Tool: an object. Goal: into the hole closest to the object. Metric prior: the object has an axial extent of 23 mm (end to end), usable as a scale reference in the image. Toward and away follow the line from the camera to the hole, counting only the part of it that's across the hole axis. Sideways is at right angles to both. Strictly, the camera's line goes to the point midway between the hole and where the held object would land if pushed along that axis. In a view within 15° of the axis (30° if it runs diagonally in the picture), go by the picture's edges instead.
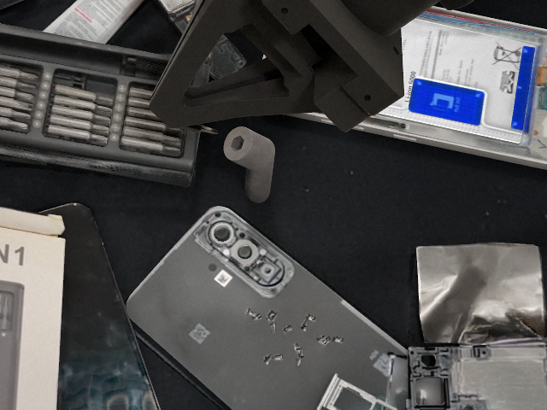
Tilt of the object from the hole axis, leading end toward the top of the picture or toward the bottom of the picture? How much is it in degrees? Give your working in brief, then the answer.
Leading end at (217, 132)
10 mm back along its center line: (197, 127)
If it were straight, that would be at (202, 125)
The difference has a component of 3.9 px toward the bottom of the picture
At about 2.34 px/mm, that's 3.9 / 2.34 = 1.7 mm
Its tail end leans asin(1.7 / 10) = 10° that way, so its leading end points toward the top of the picture
=> up, 10°
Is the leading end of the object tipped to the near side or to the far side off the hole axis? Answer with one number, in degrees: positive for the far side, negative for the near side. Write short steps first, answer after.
Leading end at (217, 132)
10 mm back along its center line: (197, 127)
If it were straight, that would be at (202, 125)
The difference has a component of 4.0 px to the far side
At about 1.62 px/mm, that's 4.0 / 1.62 = 2.5 mm
Its tail end leans asin(2.5 / 10) = 14° that way, so its leading end points to the near side
=> -14
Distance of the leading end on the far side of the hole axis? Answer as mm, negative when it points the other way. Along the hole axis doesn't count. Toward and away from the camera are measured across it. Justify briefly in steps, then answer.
Leading end at (217, 132), hole at (237, 143)
Gap along the axis ≈ 18.0 mm
Pushed straight in, it lands at (243, 145)
Its miss has a component of 6.4 px to the near side
Scale that way ≈ 1.61 px/mm
Offset = 6.4 / 1.61 = 4.0 mm
=> -4.0
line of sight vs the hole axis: 44°
